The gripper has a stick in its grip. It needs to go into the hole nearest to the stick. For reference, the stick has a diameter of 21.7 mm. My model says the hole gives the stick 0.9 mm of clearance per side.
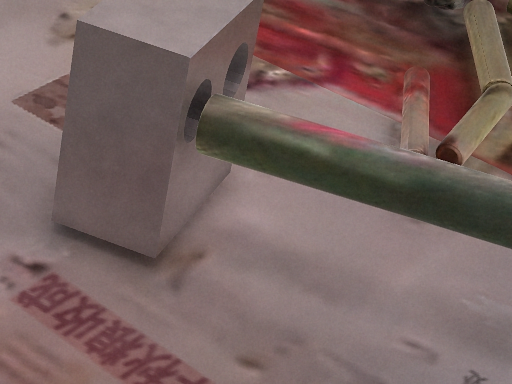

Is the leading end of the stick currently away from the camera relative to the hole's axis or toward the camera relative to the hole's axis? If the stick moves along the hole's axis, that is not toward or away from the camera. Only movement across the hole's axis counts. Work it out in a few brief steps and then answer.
Leading end at (207, 123), hole at (197, 110)
Gap along the axis ≈ 5.9 mm
Pushed straight in, it lands at (192, 118)
Its miss has a component of 3.2 px toward the camera
Scale that way ≈ 0.78 px/mm
Offset = 3.2 / 0.78 = 4.1 mm
=> toward
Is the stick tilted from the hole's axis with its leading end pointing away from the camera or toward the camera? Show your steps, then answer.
If it were straight, the stick would be seen about 75° from end-on
It's seen about 73° from end-on
Its tail end leans 75 - 73 = 2° toward the camera, so its leading end points away from the camera
=> away
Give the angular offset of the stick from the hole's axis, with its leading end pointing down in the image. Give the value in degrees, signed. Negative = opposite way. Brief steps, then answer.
Leading end at (207, 123)
50 mm back along its center line: (341, 163)
If it were straight, that would be at (341, 169)
The difference has a component of 5.3 px up in the image
At about 2.94 px/mm, that's 5.3 / 2.94 = 1.8 mm
Its tail end leans asin(1.8 / 50) = 2° that way, so its leading end points down in the image
=> 2
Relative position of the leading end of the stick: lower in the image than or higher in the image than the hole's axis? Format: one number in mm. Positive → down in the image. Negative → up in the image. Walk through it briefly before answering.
Leading end at (207, 123), hole at (197, 110)
Gap along the axis ≈ 5.9 mm
Pushed straight in, it lands at (192, 118)
Its miss has a component of 8.6 px down in the image
Scale that way ≈ 2.86 px/mm
Offset = 8.6 / 2.86 = 3.0 mm
=> 3.0
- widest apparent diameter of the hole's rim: 67 px
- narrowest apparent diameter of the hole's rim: 18 px
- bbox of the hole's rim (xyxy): [183, 78, 211, 142]
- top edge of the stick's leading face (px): (216, 93)
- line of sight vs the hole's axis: 74 degrees
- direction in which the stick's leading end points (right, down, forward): [-0.92, -0.29, 0.26]
